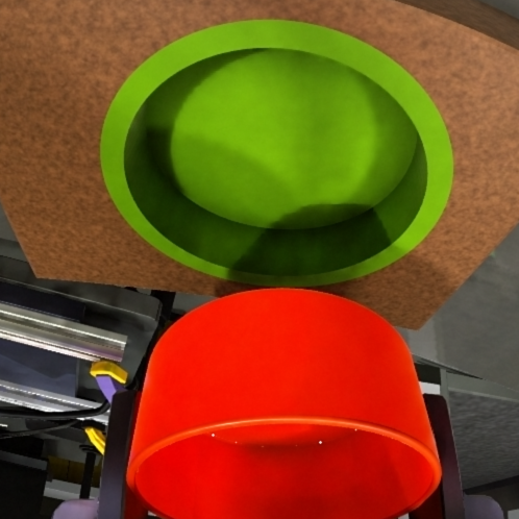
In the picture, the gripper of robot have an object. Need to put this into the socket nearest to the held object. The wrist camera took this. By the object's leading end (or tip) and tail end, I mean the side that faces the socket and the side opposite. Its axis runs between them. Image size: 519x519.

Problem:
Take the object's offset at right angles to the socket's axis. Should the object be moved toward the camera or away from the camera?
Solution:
toward the camera

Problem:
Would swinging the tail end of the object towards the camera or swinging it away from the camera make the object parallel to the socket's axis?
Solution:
away

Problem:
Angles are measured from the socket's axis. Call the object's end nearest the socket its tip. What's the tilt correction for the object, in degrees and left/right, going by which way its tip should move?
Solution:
4.1° right

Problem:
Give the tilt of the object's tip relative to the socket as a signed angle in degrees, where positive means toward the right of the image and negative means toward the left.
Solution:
-4.1°
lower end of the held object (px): [281, 381]
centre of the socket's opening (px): [272, 186]
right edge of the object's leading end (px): [404, 385]
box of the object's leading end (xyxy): [152, 283, 408, 441]
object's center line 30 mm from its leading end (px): [283, 485]
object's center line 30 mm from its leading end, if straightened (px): [273, 492]
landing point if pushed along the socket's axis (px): [290, 267]
